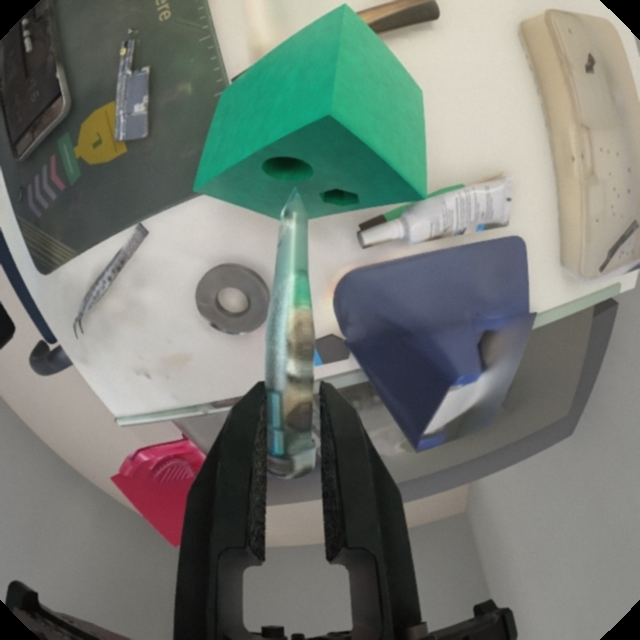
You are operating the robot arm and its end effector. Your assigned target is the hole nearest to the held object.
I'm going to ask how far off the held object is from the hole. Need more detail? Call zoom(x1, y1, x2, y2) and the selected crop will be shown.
zoom(200, 130, 440, 370)
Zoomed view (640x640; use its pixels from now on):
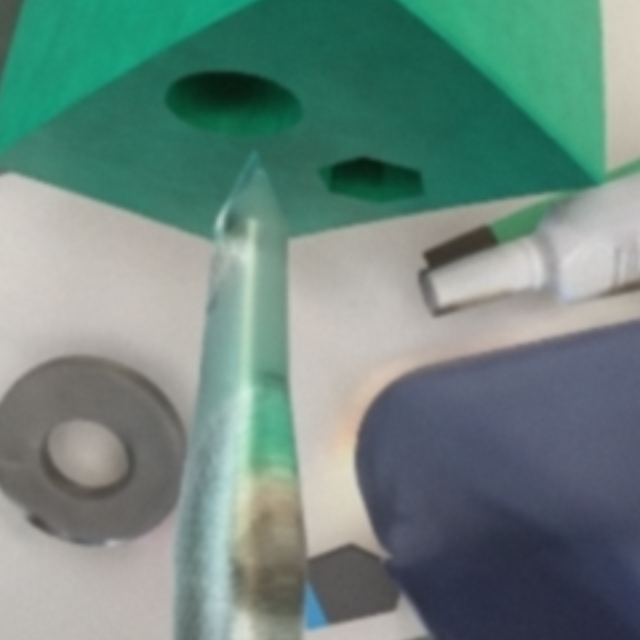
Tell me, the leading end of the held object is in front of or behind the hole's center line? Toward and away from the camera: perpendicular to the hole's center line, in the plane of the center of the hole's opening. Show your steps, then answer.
Leading end at (255, 149), hole at (233, 106)
Gap along the axis ≈ 2.5 mm
Pushed straight in, it lands at (258, 130)
Its miss has a component of 21.2 px away from the viewer
Scale that way ≈ 4.06 px/mm
Offset = 21.2 / 4.06 = 5.2 mm
So: behind
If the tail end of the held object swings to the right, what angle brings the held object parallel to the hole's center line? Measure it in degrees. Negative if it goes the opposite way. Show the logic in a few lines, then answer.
Leading end at (255, 149)
50 mm back along its center line: (238, 595)
If it were straight, that would be at (201, 602)
The difference has a component of 38.1 px to the right
At about 9.22 px/mm, that's 38.1 / 9.22 = 4.1 mm
Its tail end leans asin(4.1 / 50) = 5° that way, so its leading end points to the left
So: -5
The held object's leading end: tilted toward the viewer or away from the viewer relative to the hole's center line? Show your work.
If it were straight, the held object would be seen about 65° from end-on
It's seen about 71° from end-on
Its tail end leans 71 - 65 = 6° away from the viewer, so its leading end points toward the viewer
So: toward
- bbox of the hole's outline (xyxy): [165, 71, 302, 136]
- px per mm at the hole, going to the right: 9.4
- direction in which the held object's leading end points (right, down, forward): [0.04, -0.99, -0.12]
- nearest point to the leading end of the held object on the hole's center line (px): (230, 125)
